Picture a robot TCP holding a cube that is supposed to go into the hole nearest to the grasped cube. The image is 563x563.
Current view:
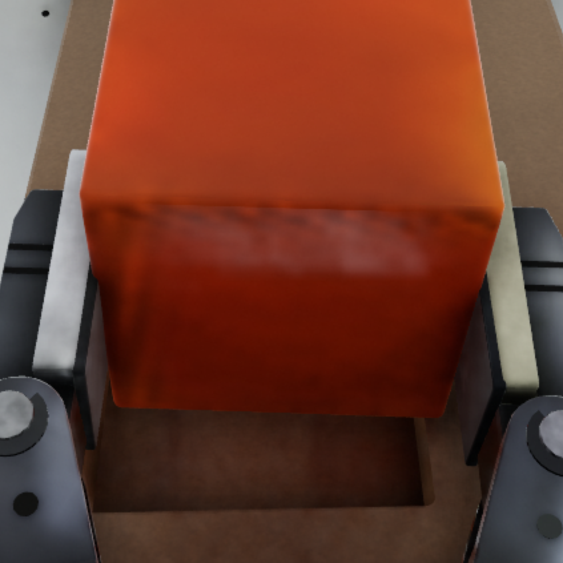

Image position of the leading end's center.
(279, 281)

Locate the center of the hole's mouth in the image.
(252, 360)

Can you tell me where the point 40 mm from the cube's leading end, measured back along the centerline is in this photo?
(289, 105)

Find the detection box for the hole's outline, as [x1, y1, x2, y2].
[69, 236, 436, 513]

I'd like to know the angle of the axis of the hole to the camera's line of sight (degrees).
38°

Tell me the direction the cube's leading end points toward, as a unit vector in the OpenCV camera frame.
[0.00, 0.66, 0.75]

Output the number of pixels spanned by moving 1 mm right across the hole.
6.2

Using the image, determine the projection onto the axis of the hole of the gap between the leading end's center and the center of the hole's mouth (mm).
6.8 mm

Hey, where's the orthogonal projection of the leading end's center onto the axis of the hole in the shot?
(249, 334)

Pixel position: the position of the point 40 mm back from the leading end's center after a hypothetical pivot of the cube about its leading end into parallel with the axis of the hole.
(268, 88)

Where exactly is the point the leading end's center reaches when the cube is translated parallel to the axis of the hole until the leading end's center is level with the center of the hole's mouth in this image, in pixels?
(281, 308)

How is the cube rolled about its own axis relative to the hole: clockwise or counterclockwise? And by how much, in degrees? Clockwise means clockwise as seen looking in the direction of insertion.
Clockwise, 1°

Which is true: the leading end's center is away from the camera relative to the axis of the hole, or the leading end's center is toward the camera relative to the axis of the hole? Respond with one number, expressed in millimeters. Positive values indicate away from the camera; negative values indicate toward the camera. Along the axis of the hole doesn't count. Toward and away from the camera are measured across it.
10.7

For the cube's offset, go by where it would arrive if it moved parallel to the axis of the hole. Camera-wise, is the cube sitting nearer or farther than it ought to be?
farther

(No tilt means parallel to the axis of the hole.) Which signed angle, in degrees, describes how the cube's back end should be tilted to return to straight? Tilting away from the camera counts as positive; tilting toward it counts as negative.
+6°

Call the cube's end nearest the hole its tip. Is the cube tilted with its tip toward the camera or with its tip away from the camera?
It's tilted 6° with its tip away from the camera.

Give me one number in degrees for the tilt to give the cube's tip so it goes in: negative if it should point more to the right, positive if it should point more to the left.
-4°

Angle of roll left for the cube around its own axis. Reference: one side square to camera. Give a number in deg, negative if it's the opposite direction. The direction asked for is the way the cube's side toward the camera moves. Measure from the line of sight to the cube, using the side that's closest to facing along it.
-2

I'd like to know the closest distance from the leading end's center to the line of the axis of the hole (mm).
12.0 mm
